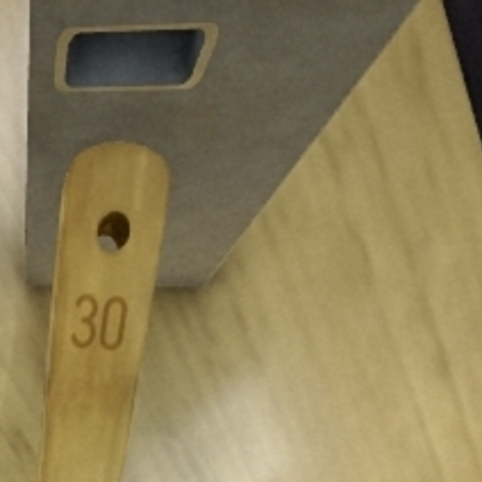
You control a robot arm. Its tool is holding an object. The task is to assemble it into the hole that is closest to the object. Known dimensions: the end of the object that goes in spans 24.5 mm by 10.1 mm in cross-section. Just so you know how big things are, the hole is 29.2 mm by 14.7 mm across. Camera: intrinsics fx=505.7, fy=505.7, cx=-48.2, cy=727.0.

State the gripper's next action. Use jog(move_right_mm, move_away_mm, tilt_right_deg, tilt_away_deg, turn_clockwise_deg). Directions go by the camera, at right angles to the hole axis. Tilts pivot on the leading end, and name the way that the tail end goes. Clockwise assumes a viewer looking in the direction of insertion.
jog(-0.1, 1.7, 0, 2, -7)

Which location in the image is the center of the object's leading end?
(119, 152)

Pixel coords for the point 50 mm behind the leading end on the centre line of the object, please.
(87, 398)

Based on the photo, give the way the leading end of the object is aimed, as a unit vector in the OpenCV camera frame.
[0.07, -0.94, -0.33]

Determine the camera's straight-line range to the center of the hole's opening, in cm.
19.4 cm

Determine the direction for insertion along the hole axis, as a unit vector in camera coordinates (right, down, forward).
[0.05, -0.93, -0.37]

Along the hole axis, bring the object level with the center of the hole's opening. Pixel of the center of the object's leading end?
(132, 53)

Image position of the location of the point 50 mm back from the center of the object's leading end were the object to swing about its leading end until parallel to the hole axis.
(87, 400)
